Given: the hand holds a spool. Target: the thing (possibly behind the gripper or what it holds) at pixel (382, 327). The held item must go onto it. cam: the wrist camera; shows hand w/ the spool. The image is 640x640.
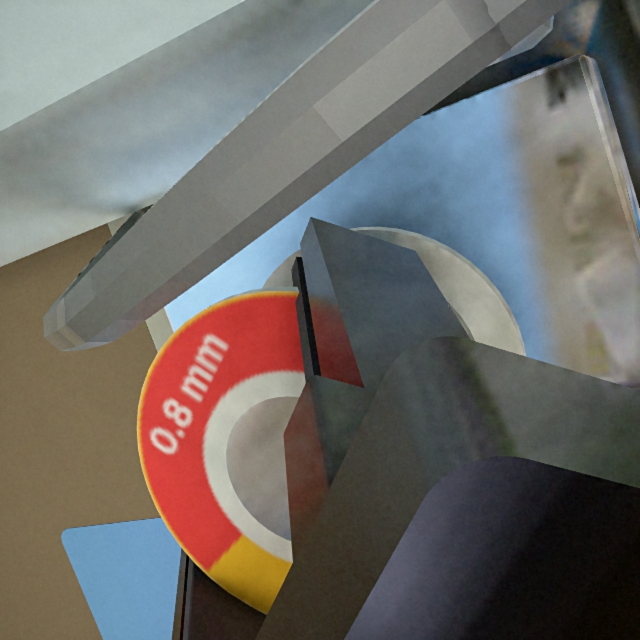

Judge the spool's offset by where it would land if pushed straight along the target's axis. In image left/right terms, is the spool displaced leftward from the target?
No
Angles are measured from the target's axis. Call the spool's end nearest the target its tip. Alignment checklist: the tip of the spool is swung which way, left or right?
left
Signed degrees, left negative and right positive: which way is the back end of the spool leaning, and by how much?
+3°
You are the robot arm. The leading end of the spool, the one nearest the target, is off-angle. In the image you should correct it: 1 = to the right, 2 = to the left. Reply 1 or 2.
1
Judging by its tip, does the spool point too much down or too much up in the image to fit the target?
up
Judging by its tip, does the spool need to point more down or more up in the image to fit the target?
down
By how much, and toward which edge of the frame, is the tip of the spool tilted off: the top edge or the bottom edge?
2° toward the top edge
